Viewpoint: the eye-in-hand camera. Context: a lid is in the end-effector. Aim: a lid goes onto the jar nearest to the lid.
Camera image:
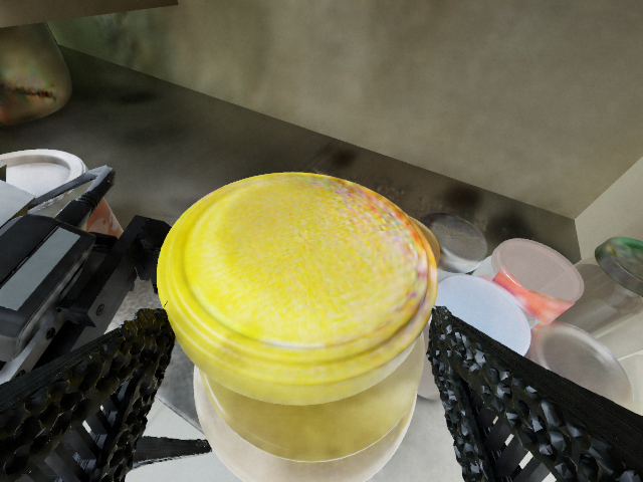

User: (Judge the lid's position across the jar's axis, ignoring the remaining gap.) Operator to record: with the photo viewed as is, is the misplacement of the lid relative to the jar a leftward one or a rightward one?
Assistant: Leftward
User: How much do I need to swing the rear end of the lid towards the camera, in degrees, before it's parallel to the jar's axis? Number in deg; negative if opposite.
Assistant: 4
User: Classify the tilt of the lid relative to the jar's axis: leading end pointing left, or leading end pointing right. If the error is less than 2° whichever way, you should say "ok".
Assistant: ok
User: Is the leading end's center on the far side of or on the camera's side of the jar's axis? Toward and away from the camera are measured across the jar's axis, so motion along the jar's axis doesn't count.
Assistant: far side
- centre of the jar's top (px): (312, 315)
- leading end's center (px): (302, 268)
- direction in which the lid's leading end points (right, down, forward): [-0.09, 0.71, 0.70]
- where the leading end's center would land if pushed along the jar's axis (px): (301, 284)
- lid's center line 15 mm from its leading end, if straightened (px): (303, 248)
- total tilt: 4°
